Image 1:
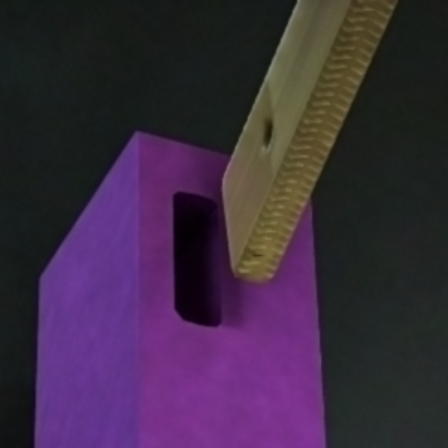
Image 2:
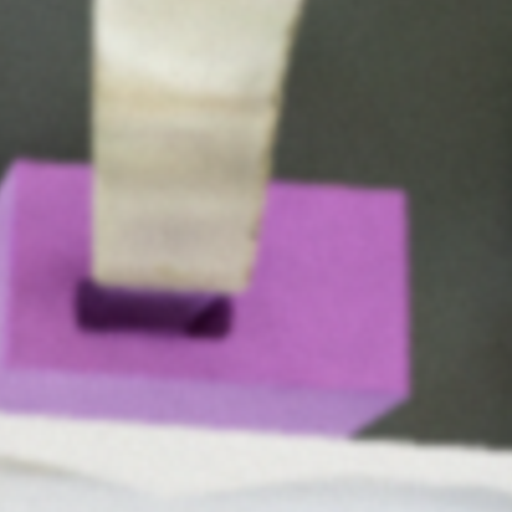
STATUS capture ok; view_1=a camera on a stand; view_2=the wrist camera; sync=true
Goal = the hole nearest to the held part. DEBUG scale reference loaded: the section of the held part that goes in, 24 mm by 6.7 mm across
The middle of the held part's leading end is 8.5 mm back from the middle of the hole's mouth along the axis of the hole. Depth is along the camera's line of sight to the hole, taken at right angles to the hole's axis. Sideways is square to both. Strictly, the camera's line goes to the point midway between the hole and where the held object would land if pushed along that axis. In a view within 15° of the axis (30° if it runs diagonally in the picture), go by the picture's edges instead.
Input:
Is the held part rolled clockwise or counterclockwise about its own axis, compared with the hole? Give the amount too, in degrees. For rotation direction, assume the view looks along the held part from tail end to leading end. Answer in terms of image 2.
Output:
Clockwise, 1 degree
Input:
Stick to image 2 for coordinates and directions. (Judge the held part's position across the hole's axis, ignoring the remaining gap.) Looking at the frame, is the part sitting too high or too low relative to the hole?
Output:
Too high
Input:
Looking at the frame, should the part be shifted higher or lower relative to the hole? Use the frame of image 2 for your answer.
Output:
Lower
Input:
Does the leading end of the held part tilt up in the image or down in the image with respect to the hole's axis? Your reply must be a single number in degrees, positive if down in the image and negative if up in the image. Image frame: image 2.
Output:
-5
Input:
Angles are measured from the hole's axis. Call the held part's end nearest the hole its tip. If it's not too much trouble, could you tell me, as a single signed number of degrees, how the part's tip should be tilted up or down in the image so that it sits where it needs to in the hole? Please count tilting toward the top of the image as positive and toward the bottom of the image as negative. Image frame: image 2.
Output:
-5°
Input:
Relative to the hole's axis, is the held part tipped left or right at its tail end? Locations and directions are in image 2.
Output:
Left
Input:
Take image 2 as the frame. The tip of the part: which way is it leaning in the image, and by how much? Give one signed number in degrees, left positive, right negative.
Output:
-11°
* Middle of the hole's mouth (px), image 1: (196, 257)
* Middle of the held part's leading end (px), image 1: (242, 237)
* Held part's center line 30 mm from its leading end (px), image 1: (311, 90)
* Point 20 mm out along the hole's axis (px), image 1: (251, 186)
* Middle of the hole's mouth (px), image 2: (154, 309)
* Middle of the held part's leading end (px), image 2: (171, 270)
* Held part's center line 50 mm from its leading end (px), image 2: (181, 207)
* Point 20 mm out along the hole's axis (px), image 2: (183, 277)
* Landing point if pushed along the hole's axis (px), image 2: (158, 283)
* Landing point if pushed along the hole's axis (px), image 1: (219, 266)
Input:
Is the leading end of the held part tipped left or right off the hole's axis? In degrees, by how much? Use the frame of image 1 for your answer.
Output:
Right, 10 degrees
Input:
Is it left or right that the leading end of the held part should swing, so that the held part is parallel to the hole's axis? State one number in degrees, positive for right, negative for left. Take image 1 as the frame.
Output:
-10
